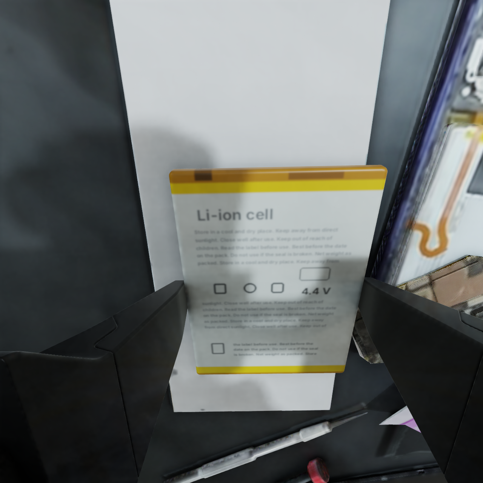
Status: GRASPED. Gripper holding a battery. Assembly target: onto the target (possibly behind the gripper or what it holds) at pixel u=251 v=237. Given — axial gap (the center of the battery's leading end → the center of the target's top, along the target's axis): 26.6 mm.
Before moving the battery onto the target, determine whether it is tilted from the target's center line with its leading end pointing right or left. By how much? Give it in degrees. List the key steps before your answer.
Leading end at (272, 285)
10 mm back along its center line: (274, 303)
If it were straight, that would be at (275, 301)
The difference has a component of 0.7 px left
At about 2.92 px/mm, that's 0.7 / 2.92 = 0.2 mm
Its tail end leans asin(0.2 / 10) = 1° that way, so its leading end points right
Final answer: 1° right

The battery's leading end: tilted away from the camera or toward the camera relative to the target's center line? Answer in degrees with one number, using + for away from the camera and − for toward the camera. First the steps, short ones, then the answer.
Leading end at (272, 285)
10 mm back along its center line: (274, 303)
If it were straight, that would be at (275, 301)
The difference has a component of 2.3 px away from the camera
At about 2.44 px/mm, that's 2.3 / 2.44 = 0.9 mm
Its tail end leans asin(0.9 / 10) = 5° that way, so its leading end points toward the camera
Final answer: -5

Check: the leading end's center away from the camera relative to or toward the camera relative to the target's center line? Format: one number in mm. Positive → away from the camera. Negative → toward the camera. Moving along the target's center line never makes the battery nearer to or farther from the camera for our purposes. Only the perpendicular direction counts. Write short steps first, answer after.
Leading end at (272, 285), target at (251, 237)
Gap along the axis ≈ 26.6 mm
Pushed straight on, it lands at (266, 255)
Its miss has a component of 19.5 px away from the camera
Scale that way ≈ 2.02 px/mm
Offset = 19.5 / 2.02 = 9.7 mm
Final answer: 9.7

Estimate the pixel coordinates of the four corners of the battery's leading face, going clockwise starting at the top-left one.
(170, 168), (383, 163), (341, 365), (197, 367)

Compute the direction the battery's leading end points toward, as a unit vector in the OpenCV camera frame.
[0.00, -0.47, 0.88]

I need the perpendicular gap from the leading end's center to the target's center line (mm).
11.0
